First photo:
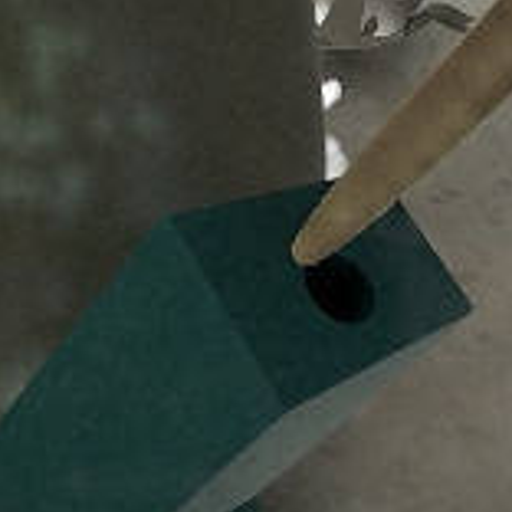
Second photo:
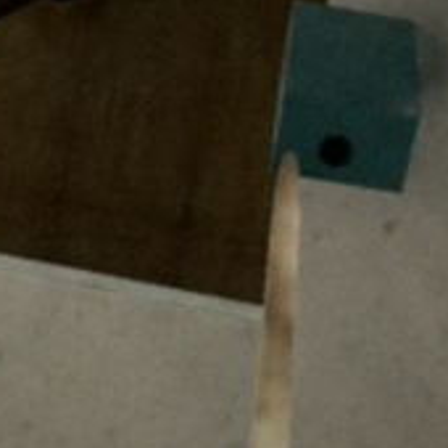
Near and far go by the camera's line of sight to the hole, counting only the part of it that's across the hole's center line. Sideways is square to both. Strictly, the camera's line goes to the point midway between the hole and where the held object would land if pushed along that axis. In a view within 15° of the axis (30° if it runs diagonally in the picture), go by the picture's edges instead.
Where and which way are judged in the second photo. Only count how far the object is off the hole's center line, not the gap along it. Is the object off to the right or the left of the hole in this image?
The left
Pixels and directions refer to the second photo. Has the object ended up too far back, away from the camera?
No
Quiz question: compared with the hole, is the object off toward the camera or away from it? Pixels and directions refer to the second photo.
Toward it
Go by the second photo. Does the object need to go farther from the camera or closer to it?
Farther from the camera, by 3 mm.
